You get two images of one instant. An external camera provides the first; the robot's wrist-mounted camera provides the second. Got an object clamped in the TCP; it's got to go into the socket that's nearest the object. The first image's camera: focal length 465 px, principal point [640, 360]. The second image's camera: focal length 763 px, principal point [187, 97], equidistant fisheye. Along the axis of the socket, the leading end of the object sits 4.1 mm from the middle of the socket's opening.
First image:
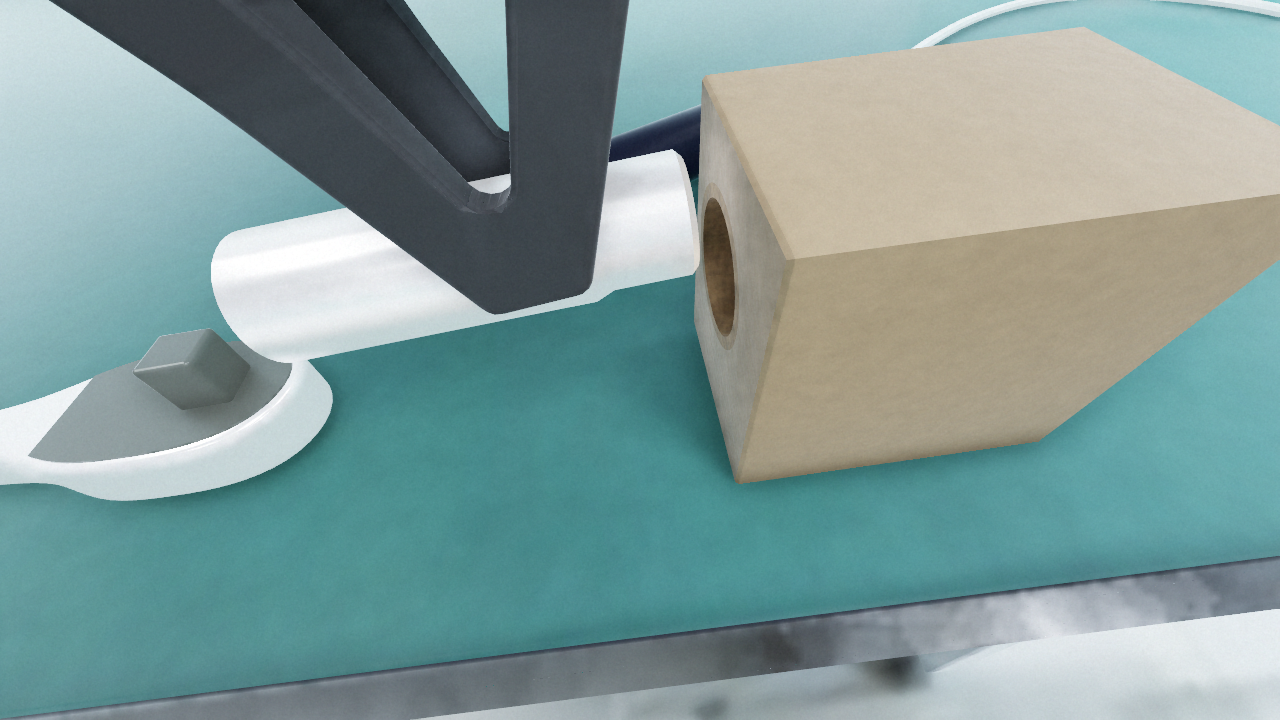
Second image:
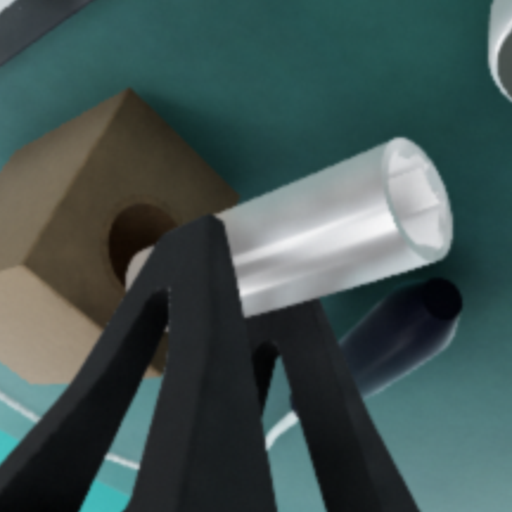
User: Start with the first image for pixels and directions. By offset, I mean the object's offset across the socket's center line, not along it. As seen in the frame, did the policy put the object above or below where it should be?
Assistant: Above
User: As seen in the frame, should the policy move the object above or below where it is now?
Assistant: Below
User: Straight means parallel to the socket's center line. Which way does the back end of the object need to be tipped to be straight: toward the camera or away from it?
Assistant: The back end needs to be tipped toward the camera.
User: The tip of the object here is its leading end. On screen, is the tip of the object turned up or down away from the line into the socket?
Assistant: up
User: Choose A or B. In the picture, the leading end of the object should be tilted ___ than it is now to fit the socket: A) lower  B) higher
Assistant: A
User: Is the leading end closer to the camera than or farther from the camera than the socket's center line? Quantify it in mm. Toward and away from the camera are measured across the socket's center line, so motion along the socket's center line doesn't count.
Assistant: 2.6 mm closer
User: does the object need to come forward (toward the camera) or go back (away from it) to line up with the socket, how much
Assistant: back, 2.6 mm
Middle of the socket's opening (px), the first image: [717, 269]
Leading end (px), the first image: [688, 213]
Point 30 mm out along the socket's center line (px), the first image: [529, 294]
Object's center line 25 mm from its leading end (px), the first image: [524, 246]
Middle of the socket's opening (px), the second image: [148, 251]
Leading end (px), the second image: [157, 290]
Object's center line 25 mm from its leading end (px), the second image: [242, 262]
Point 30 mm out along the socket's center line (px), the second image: [246, 223]
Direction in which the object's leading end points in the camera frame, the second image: [-0.66, 0.38, 0.64]
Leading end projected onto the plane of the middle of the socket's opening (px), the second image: [145, 292]
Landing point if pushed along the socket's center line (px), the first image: [715, 209]
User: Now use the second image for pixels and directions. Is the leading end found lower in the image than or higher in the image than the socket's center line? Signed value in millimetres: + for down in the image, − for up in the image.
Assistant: 8.4
